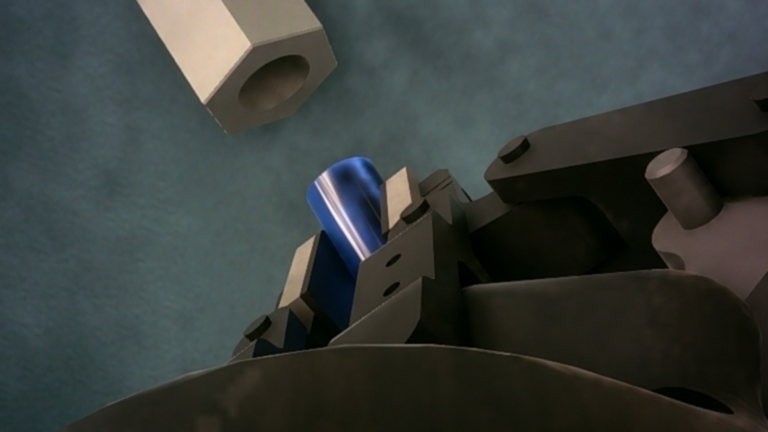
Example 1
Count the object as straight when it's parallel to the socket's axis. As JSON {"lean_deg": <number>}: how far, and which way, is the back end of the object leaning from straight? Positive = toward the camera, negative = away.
{"lean_deg": 7}
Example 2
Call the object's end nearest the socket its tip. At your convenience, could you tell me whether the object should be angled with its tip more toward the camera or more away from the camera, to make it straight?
Toward
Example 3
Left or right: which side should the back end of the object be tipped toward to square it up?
Right
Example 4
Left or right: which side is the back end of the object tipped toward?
Left
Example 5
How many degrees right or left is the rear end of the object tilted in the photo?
2° left.
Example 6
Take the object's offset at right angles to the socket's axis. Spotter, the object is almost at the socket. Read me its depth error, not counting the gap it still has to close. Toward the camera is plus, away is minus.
+5.0 mm
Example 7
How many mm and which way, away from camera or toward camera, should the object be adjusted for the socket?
5.0 mm away from the camera.
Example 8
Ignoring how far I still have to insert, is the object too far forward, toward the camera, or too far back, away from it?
It's too far forward.
